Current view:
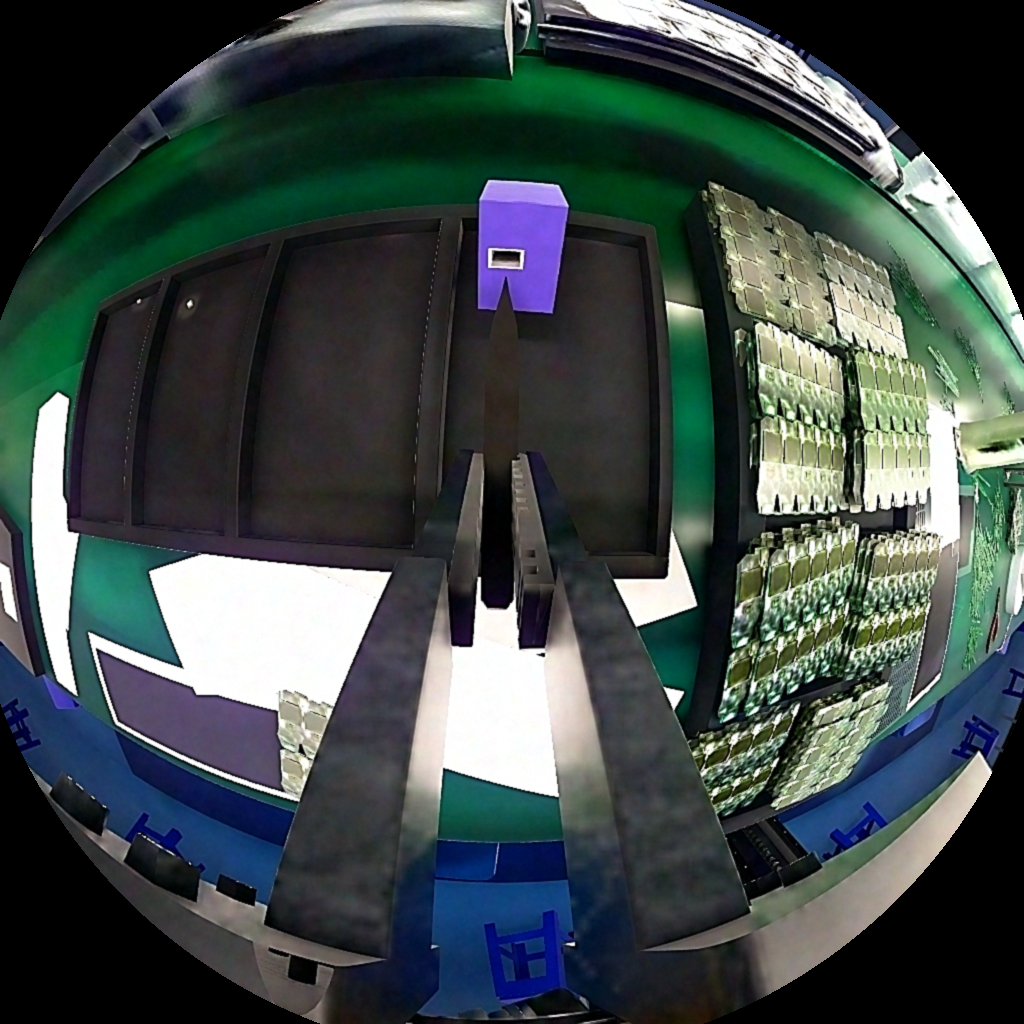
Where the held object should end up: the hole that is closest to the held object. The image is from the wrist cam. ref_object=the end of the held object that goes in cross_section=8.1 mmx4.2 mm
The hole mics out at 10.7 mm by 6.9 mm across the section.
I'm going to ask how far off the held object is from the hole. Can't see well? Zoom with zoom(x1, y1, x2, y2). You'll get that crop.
zoom(450, 230, 550, 330)
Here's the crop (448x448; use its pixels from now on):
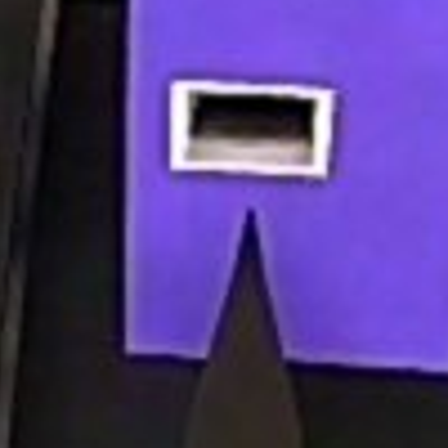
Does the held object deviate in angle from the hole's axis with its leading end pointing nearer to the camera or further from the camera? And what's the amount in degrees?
5.3° nearer
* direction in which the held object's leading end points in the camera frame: [0.02, -0.91, 0.41]
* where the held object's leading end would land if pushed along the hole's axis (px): [251, 204]
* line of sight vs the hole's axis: 21.8°
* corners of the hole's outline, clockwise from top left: [188, 90], [317, 97], [311, 167], [185, 160]
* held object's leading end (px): [250, 216]
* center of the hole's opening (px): [250, 128]
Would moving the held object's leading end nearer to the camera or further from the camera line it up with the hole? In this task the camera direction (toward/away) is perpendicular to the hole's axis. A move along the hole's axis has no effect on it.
nearer
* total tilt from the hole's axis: 5.3°
